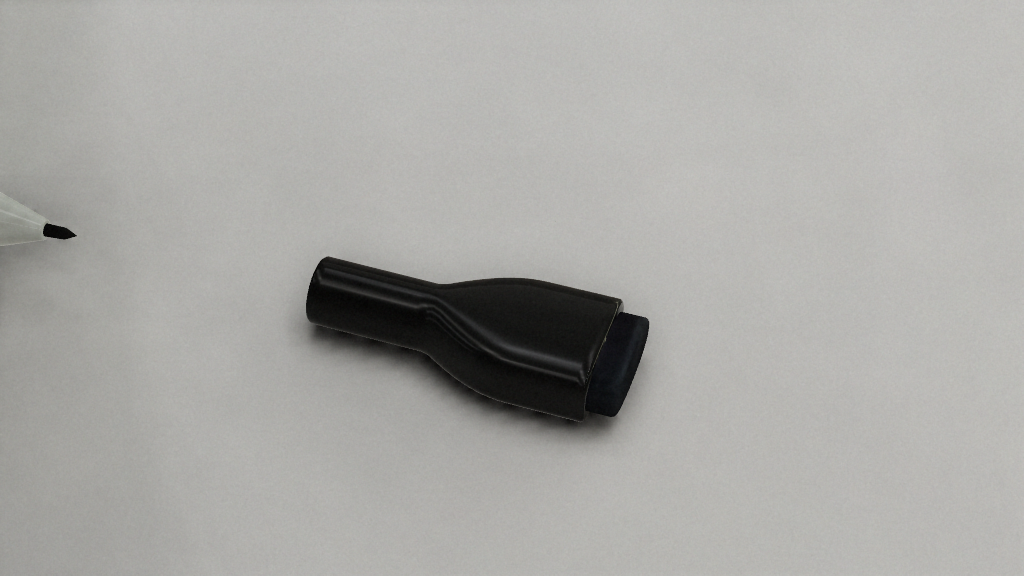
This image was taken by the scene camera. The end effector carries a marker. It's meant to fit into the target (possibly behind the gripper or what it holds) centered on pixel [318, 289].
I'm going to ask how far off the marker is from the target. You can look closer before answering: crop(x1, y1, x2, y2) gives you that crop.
crop(0, 0, 540, 540)
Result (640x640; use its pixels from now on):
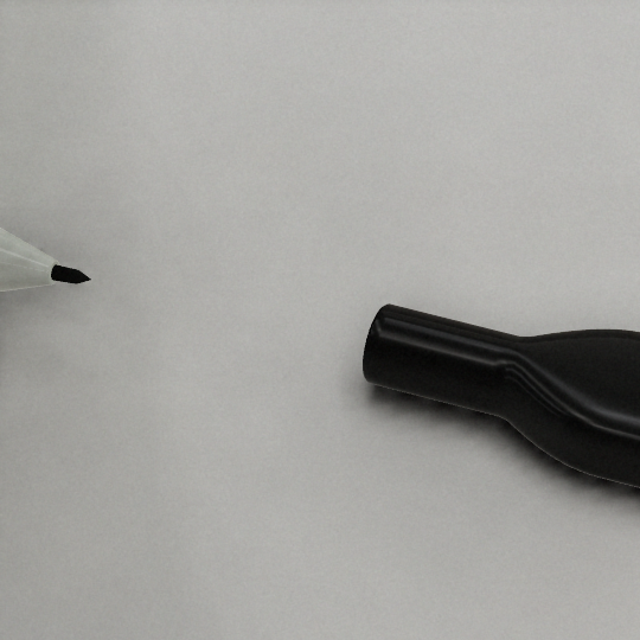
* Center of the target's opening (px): [376, 342]
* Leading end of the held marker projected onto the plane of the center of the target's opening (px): [350, 345]
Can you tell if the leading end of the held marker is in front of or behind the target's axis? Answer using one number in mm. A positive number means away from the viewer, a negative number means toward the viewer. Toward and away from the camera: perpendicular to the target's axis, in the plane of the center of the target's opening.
-10.4
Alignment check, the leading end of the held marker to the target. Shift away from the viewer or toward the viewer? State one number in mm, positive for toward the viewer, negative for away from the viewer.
-10.4
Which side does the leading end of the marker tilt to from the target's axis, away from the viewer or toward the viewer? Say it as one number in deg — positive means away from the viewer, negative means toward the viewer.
-3
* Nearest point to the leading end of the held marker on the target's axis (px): [125, 279]
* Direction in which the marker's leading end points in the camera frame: [0.95, 0.18, -0.25]
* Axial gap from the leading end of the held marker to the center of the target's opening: 33.8 mm
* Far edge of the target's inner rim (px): [386, 345]
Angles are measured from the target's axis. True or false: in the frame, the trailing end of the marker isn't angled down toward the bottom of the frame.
False
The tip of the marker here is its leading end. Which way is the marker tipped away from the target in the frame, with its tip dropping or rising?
rising
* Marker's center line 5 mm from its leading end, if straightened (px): [54, 270]
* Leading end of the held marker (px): [91, 279]
